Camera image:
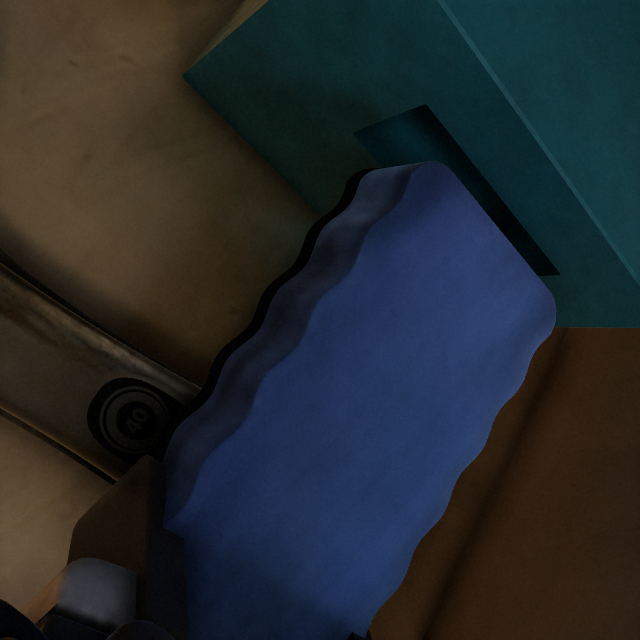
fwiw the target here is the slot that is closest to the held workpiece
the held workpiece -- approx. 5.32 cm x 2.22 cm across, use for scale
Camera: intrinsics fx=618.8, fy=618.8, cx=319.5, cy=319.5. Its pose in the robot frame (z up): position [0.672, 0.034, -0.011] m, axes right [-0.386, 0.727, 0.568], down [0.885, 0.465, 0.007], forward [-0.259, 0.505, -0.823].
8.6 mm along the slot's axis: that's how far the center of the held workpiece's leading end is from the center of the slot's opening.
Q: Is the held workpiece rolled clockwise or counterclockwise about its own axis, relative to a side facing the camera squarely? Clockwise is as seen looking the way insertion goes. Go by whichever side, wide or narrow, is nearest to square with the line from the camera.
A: Clockwise
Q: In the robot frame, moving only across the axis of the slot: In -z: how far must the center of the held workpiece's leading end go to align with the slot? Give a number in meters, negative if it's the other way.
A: 0.0072
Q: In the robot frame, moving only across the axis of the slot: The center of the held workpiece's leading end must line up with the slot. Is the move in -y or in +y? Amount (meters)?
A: -y, 0.0007 m
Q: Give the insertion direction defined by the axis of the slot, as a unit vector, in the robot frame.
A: [-0.99, 0.15, 0.00]
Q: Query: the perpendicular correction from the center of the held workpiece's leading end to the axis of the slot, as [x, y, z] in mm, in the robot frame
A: [-0.1, -0.7, -7.2]
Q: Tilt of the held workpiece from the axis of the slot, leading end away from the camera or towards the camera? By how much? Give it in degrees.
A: Towards, 7°
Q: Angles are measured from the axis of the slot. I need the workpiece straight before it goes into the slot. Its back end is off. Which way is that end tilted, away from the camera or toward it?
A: Away from the camera.
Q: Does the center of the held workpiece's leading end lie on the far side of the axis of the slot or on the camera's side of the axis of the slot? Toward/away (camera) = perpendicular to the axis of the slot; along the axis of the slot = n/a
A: Camera's side
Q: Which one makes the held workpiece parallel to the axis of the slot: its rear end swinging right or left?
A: Right
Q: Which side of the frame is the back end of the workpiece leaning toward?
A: Left
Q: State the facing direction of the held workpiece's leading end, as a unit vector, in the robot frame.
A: [-0.98, 0.14, 0.15]
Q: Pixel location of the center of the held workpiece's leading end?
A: (468, 231)
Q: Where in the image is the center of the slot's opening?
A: (458, 204)
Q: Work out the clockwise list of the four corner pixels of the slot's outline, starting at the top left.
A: (351, 132), (424, 102), (561, 274), (482, 280)
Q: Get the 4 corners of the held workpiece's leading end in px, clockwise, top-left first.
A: (376, 164), (443, 153), (559, 297), (487, 289)
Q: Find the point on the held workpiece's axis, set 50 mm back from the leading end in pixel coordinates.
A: (342, 419)
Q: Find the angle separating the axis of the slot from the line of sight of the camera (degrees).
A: 56°
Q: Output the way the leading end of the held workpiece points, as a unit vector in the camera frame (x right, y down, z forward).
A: [0.56, -0.80, 0.20]
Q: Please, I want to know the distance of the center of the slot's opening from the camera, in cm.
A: 15.1 cm
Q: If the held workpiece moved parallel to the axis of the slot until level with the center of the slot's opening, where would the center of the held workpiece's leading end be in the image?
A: (483, 202)
